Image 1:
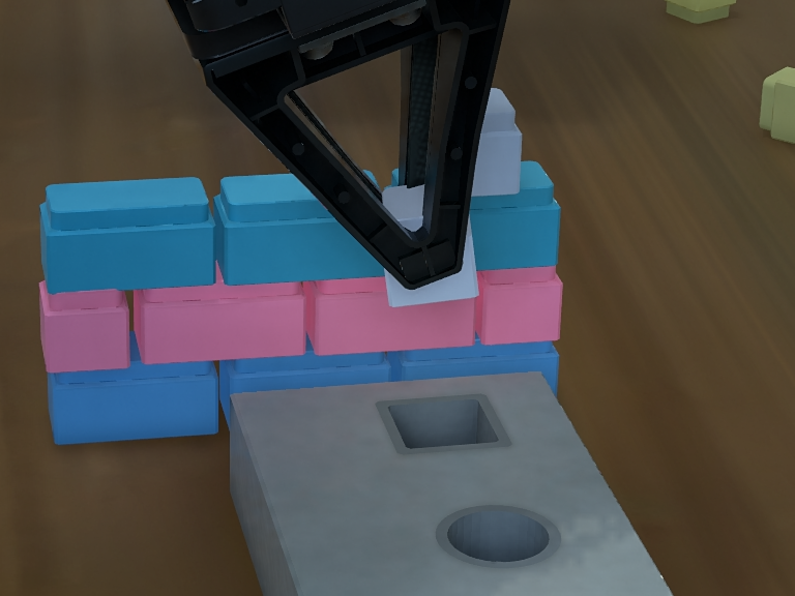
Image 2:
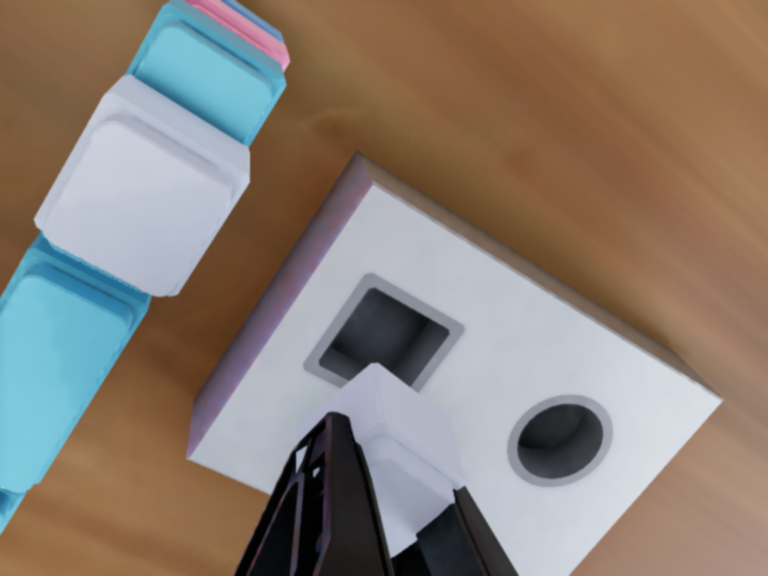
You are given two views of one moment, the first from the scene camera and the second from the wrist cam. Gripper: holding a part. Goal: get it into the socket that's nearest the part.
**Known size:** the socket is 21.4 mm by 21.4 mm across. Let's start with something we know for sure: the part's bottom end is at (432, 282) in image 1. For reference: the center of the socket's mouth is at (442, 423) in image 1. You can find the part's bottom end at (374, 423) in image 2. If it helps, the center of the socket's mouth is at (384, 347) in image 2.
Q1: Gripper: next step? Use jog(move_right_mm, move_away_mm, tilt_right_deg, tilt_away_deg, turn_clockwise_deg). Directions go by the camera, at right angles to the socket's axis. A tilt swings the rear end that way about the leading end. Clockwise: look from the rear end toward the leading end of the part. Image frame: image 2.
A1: jog(6.0, 3.9, 6, -7, -10)
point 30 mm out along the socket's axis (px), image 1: (447, 303)
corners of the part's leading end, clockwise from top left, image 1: (386, 267), (474, 256), (479, 297), (389, 308)
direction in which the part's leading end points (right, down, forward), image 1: [0.12, 0.88, 0.46]
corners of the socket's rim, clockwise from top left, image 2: (371, 285), (451, 331), (396, 405), (316, 364)
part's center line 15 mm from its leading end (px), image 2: (381, 486)
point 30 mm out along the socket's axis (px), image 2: (409, 424)
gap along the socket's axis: 32.2 mm
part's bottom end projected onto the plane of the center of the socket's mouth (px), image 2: (353, 340)
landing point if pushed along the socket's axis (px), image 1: (427, 410)

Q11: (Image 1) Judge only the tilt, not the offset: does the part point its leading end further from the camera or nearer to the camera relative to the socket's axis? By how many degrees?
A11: 3.4 degrees further

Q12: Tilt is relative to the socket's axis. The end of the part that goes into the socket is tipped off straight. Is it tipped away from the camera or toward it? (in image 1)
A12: away
